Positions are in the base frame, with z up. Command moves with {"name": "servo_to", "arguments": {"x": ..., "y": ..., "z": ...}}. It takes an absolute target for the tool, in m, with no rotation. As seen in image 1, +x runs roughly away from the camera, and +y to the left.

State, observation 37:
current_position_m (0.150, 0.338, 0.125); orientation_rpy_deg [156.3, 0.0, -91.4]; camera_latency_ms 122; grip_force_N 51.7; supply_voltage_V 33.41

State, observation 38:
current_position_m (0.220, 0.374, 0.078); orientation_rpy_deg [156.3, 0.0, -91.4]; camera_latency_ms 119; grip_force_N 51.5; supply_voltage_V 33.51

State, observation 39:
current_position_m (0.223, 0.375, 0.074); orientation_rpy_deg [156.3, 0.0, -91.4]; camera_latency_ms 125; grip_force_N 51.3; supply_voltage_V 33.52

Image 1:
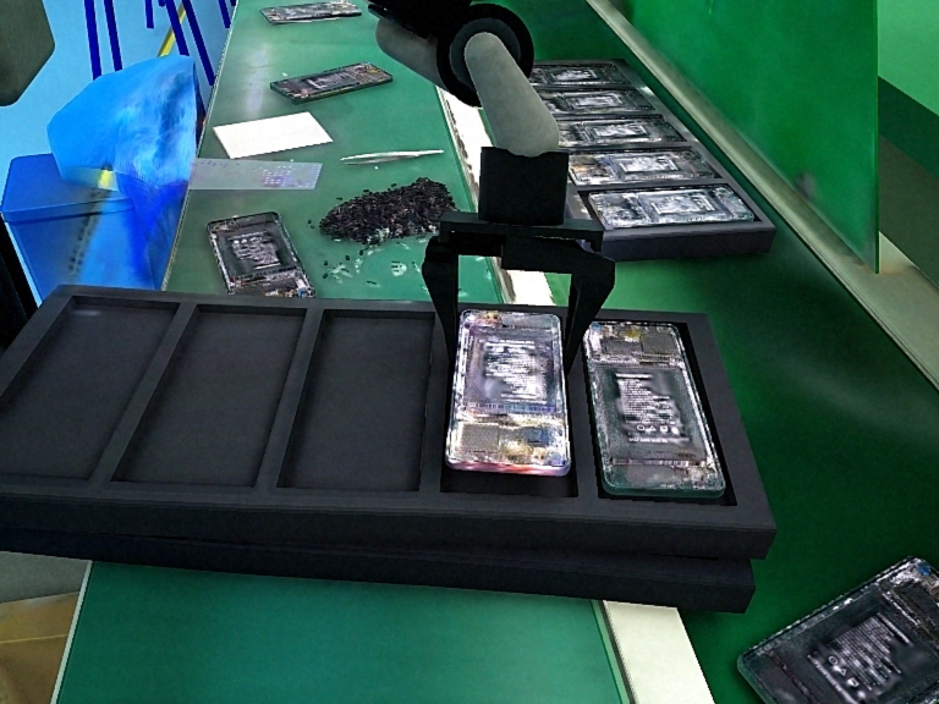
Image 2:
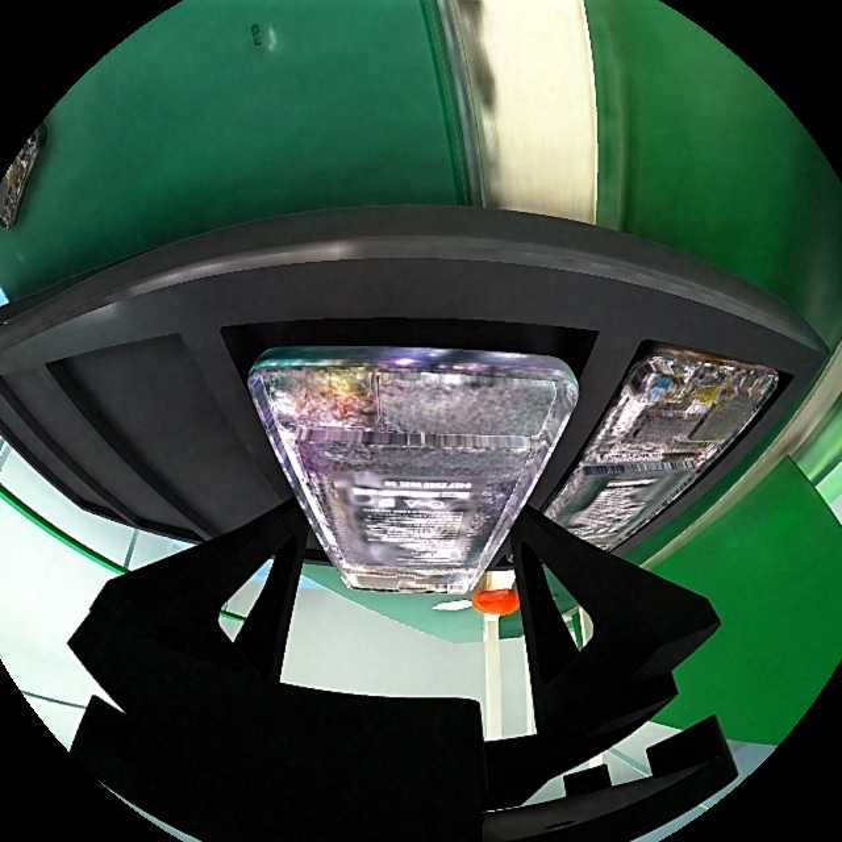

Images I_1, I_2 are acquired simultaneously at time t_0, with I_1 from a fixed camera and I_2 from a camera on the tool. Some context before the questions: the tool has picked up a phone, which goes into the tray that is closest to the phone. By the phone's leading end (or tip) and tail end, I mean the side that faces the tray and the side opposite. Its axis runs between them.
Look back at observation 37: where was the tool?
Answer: (0.150, 0.338, 0.125)
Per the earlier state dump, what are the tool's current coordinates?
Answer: (0.223, 0.375, 0.074)
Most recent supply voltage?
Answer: 33.52 V
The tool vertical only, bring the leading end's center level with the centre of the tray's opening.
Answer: {"name": "servo_to", "arguments": {"x": 0.223, "y": 0.375, "z": 0.067}}
